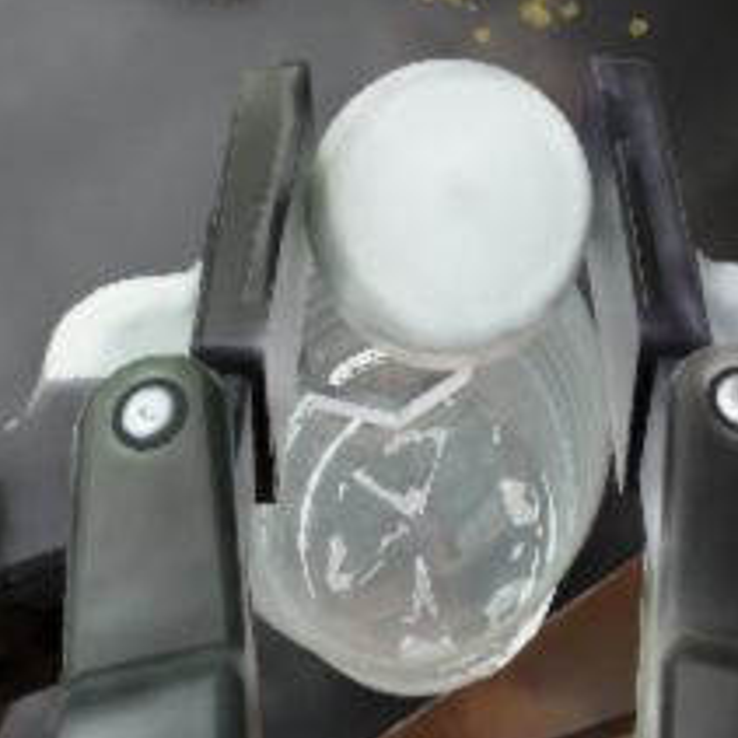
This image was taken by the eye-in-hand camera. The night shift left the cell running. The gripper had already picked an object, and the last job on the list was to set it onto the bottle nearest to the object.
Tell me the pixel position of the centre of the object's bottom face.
(450, 222)

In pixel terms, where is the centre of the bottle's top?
(380, 294)

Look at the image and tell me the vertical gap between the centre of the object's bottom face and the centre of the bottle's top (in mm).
7.1

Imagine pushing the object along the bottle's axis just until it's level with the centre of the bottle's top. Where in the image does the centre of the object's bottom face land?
(450, 242)

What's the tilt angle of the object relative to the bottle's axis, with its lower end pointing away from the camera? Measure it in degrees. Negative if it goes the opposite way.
+5

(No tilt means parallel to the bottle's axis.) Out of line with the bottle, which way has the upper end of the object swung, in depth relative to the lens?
Toward the lens

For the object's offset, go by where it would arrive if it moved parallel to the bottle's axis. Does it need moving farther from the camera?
No.

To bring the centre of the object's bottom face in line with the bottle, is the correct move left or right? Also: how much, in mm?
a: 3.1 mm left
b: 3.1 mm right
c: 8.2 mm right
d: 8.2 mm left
d

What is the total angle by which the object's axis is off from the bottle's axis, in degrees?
5
